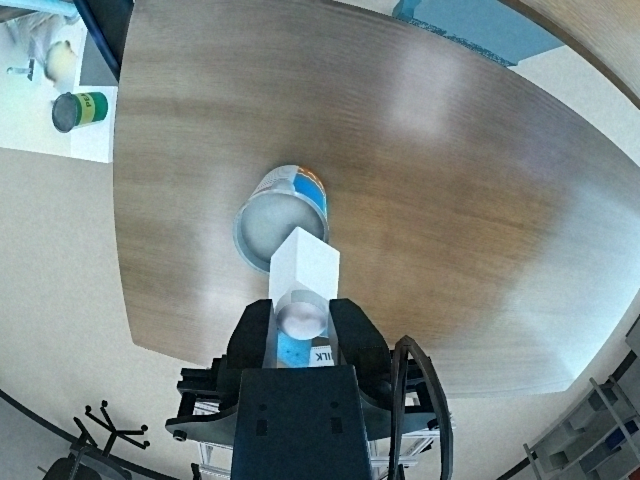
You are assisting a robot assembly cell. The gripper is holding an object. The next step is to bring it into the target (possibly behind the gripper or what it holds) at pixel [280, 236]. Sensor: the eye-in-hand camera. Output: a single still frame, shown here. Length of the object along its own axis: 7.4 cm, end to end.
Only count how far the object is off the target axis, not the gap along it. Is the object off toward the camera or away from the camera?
away from the camera

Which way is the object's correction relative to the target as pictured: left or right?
Left

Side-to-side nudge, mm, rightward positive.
-19.7 mm
